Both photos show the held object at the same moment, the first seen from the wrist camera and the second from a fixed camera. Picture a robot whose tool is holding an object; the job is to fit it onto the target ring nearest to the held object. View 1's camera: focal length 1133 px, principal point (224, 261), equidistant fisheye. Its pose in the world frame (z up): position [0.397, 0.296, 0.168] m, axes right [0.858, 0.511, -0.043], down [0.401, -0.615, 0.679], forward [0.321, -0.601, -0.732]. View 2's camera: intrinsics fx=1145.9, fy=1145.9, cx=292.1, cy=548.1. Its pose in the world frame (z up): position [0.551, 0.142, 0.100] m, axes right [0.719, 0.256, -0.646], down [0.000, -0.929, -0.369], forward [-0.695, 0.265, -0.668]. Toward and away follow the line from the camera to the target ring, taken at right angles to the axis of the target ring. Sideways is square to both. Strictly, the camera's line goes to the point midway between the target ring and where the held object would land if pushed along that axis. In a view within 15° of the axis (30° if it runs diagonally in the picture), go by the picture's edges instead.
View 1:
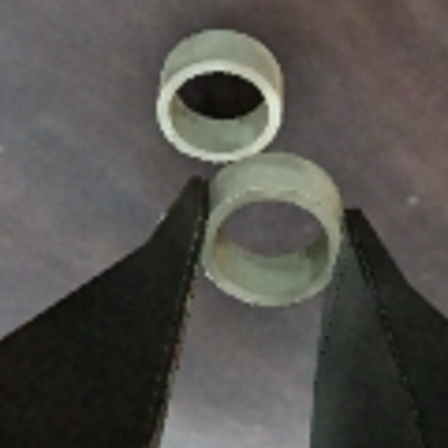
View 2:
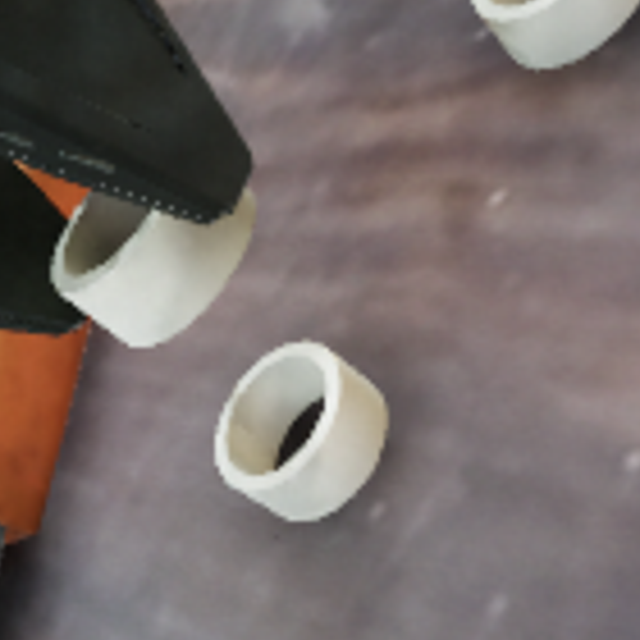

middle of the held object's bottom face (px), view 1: (272, 210)
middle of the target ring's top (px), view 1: (219, 113)
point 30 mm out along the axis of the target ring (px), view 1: (209, 229)
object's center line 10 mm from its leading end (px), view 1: (271, 248)
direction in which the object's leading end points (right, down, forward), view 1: [0.05, -0.59, 0.81]
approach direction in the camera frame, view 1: [0.04, -0.68, 0.73]
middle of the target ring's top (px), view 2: (274, 414)
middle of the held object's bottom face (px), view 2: (186, 267)
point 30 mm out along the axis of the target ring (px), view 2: (95, 292)
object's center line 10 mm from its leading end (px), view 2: (117, 209)
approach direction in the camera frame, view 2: [0.65, 0.37, 0.67]
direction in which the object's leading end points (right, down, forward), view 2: [0.67, 0.46, 0.59]
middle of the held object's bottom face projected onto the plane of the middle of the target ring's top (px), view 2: (330, 375)
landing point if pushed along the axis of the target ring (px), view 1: (274, 115)
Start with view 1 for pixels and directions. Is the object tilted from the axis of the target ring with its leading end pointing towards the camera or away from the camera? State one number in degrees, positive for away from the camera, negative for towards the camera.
7
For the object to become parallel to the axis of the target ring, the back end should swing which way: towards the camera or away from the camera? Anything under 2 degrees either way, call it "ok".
away
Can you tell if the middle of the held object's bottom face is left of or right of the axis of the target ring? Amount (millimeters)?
right, 9.3 mm
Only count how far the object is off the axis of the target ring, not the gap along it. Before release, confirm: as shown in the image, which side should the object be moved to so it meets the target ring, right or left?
Left
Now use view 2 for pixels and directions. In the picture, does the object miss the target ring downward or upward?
It misses upward in the picture.
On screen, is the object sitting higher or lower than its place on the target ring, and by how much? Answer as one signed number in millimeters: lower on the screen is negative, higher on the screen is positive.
+8.0 mm
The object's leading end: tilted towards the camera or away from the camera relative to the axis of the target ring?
towards
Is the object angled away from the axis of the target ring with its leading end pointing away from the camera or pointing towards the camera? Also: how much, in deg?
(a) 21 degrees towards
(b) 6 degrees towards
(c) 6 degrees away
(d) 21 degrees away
b
